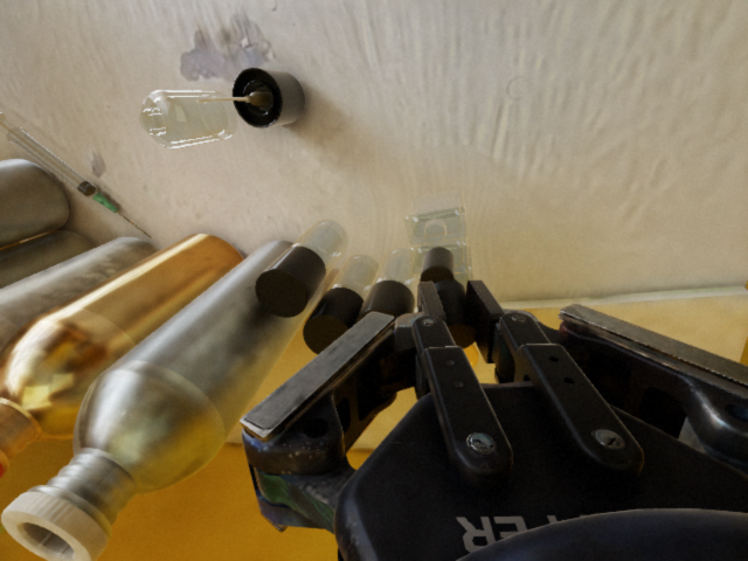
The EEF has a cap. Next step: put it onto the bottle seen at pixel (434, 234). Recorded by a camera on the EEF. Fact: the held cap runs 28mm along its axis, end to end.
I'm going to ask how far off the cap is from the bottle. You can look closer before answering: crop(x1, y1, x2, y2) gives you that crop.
crop(330, 170, 520, 360)
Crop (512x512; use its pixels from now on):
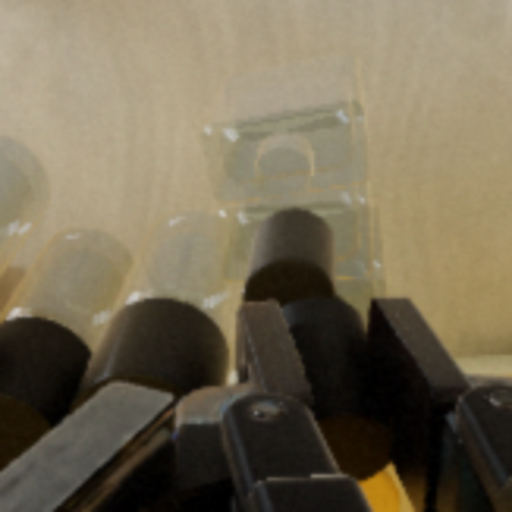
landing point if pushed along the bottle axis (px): (315, 250)
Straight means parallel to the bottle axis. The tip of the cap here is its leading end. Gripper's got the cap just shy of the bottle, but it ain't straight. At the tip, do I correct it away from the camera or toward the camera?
Away
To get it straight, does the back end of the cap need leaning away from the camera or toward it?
Toward the camera
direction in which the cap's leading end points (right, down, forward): [-0.01, -0.68, 0.74]
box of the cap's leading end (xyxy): [260, 297, 364, 370]
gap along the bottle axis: 38 mm
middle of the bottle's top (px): (282, 175)
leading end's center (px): (312, 335)
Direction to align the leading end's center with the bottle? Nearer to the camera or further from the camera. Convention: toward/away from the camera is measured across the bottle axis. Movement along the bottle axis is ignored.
nearer
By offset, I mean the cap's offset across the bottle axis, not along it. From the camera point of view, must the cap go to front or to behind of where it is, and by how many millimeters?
To front, 17 mm
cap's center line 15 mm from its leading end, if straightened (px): (310, 378)
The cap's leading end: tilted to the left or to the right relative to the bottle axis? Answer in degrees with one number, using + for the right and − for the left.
-12
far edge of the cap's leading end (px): (305, 371)
